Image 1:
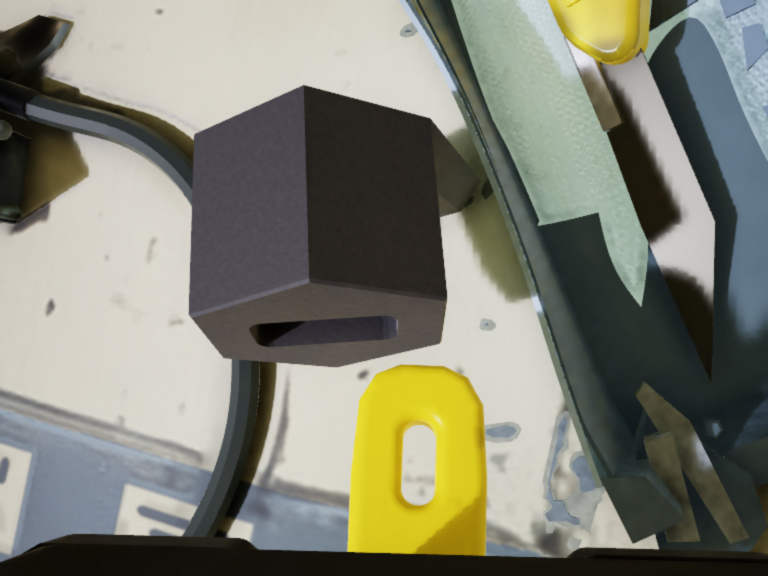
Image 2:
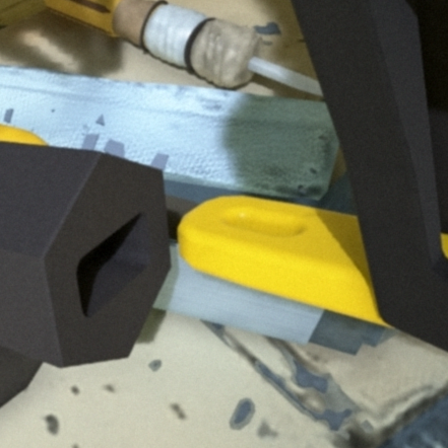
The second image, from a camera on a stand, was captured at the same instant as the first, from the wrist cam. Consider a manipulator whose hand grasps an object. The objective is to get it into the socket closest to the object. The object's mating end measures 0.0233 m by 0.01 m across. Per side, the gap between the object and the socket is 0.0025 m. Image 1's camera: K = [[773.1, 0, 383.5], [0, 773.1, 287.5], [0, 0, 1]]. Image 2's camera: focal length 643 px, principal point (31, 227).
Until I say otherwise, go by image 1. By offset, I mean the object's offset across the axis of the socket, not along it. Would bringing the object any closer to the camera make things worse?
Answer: Yes

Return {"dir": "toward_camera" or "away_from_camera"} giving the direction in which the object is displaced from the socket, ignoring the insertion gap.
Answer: {"dir": "toward_camera"}

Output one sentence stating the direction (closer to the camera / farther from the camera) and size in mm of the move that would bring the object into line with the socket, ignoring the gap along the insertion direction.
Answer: Move it 3 mm farther from the camera.

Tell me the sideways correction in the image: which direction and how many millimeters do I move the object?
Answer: Left, 18 mm

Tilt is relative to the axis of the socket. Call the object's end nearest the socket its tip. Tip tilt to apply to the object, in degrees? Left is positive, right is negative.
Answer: +6°

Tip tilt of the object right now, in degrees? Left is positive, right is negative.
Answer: -6°

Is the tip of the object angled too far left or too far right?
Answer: Too far right
